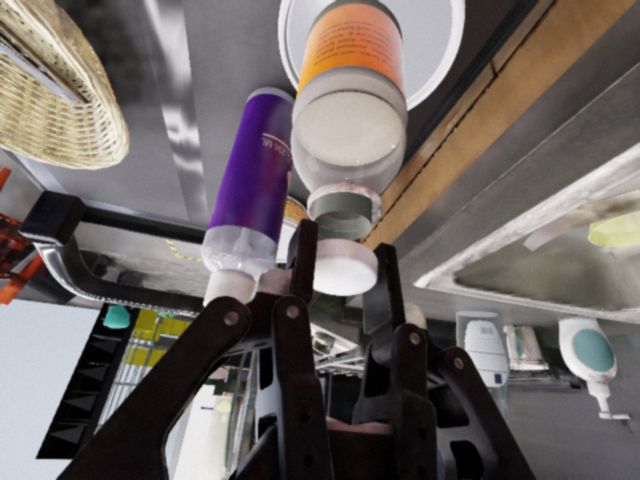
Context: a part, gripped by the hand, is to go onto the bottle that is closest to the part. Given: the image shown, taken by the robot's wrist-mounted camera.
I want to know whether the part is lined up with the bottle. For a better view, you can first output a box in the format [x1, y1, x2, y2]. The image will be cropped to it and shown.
[280, 170, 430, 320]
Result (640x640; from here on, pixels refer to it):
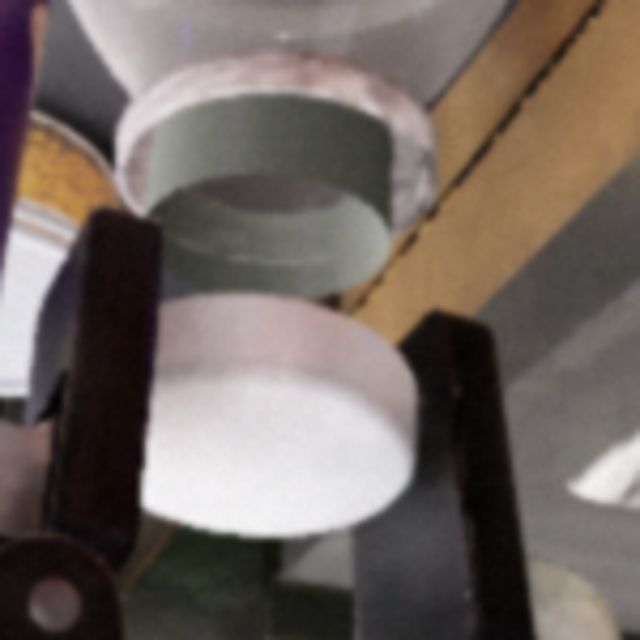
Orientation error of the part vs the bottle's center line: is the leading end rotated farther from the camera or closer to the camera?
farther
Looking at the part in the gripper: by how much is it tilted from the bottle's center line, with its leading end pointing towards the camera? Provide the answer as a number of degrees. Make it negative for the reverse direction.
-7.9
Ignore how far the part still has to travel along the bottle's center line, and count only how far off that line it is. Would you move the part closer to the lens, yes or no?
Yes
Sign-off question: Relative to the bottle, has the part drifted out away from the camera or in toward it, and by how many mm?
Out away from the camera, 9.8 mm
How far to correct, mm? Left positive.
-1.2 mm
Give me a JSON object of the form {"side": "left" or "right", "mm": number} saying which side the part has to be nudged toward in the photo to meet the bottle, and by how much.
{"side": "right", "mm": 1.2}
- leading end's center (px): (252, 388)
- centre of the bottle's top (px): (276, 187)
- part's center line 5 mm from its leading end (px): (248, 429)
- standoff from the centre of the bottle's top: 1.95 cm
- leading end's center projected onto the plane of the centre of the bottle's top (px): (262, 233)
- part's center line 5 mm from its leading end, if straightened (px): (249, 432)
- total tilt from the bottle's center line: 8.0°
